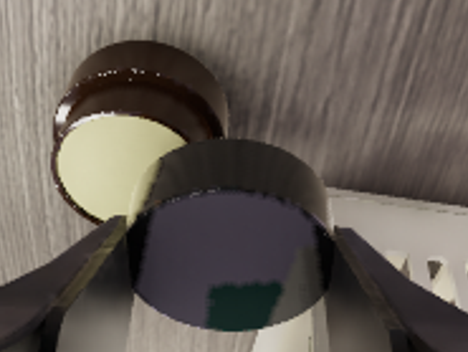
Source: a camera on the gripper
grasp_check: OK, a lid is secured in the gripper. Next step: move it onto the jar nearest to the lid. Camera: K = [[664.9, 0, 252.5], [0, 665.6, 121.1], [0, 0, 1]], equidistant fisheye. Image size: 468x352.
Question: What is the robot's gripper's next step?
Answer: Shift the lid 24.8 mm to the left and 5.7 mm away from the viewer. Then guide it straight on.
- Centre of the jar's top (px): (129, 178)
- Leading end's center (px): (230, 216)
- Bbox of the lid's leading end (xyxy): [131, 137, 331, 281]
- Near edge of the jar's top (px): (135, 111)
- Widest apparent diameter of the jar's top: 164 px
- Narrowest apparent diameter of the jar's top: 122 px
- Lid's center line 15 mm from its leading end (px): (228, 267)
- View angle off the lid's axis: 45 deg
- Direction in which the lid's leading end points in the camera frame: [0.00, -0.59, 0.81]
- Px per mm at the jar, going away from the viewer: 3.1
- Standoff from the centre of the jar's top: 13.5 mm
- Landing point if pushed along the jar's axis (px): (233, 177)
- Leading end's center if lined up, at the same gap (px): (119, 216)
